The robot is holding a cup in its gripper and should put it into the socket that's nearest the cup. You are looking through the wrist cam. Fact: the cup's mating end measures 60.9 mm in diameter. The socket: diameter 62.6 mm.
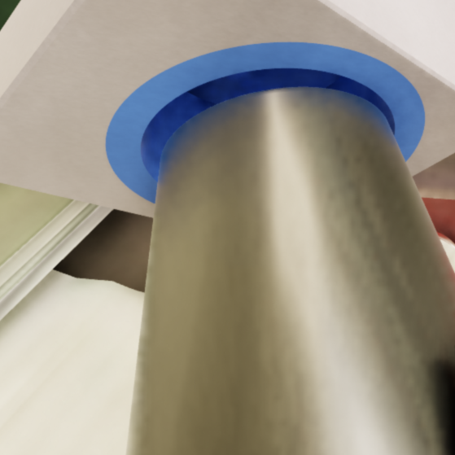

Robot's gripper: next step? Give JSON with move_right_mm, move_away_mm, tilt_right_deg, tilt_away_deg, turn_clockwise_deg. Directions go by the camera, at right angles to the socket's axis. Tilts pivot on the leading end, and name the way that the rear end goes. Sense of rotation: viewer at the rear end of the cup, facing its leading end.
{"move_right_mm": -1.5, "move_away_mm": 4.7, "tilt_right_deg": -2, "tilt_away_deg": -2, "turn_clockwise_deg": 0}
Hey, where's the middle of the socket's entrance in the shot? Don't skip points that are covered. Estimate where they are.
x=272, y=151
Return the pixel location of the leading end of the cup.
x=278, y=155
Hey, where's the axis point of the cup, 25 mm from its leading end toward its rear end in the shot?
x=295, y=259
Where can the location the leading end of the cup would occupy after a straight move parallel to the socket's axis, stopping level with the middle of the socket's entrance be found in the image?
x=277, y=140
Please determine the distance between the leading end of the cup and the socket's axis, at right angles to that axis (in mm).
4.9
